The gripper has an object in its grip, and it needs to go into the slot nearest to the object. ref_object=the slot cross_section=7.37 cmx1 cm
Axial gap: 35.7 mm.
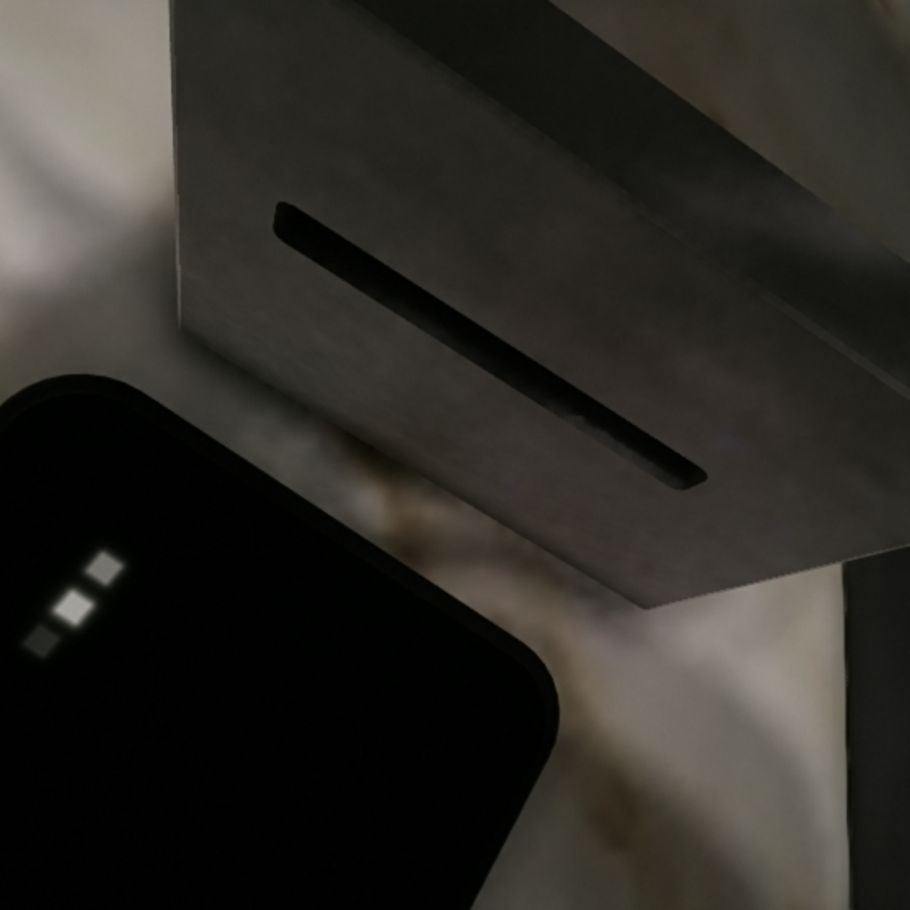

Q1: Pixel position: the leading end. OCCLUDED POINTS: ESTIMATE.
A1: (339, 525)
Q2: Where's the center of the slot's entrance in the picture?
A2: (495, 356)
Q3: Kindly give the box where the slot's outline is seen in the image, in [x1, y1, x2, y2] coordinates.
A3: [271, 195, 714, 493]
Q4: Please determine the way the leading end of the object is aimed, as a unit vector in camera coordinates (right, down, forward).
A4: [0.50, -0.81, 0.32]
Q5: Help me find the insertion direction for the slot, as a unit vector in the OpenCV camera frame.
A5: [0.42, -0.80, 0.43]
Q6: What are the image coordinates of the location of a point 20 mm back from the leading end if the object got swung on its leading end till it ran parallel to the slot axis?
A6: (246, 678)
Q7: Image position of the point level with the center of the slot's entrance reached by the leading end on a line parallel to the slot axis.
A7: (469, 308)
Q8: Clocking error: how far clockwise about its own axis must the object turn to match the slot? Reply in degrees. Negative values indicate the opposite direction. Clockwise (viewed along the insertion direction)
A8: -3
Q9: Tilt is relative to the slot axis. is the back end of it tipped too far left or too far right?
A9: left
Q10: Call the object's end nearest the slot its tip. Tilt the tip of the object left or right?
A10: Left
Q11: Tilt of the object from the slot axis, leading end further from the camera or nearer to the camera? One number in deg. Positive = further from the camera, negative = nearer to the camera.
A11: -7
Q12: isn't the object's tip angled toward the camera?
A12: yes
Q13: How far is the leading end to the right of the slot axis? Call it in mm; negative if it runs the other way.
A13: -6.6
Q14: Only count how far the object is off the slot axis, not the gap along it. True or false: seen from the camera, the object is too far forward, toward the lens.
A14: True
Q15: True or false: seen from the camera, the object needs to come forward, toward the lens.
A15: False
